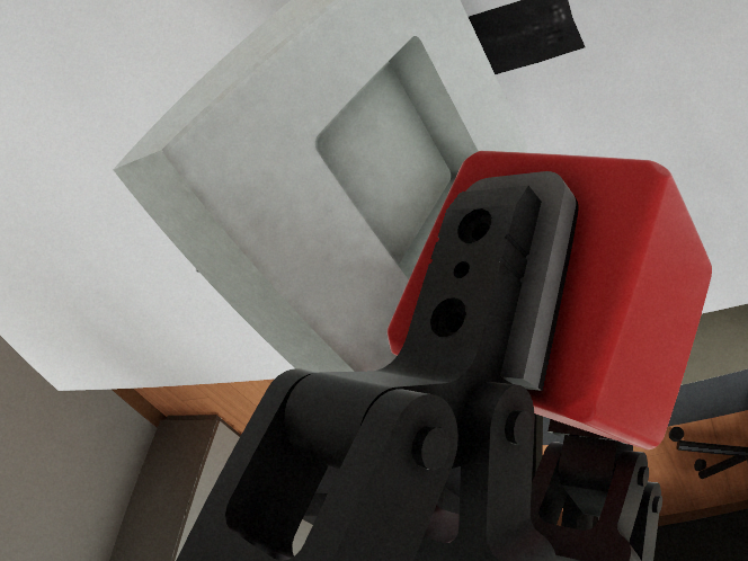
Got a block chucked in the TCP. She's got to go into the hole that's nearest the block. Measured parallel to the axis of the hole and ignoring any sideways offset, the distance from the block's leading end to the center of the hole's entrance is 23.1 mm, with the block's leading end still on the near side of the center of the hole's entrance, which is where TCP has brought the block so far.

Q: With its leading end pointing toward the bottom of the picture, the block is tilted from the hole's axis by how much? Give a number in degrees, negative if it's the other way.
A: -9
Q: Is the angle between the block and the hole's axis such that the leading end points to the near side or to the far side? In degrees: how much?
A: Far side, 6°
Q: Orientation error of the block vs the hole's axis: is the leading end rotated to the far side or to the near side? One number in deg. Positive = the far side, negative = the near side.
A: 6
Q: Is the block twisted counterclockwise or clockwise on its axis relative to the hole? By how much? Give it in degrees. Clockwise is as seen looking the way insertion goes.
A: Counterclockwise, 17°
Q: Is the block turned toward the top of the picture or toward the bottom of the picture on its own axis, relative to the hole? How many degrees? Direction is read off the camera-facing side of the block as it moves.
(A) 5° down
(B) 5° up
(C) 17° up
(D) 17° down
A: D
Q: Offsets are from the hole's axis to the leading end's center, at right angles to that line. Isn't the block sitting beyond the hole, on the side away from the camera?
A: No
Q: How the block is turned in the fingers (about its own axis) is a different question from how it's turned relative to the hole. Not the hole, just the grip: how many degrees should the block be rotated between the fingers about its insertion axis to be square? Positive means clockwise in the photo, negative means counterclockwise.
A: 2°
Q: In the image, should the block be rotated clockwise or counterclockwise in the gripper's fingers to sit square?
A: clockwise
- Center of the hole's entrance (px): (416, 159)
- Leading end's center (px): (480, 284)
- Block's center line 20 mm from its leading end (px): (550, 301)
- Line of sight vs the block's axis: 52°
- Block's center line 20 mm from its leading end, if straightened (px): (555, 285)
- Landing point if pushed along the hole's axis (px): (408, 283)
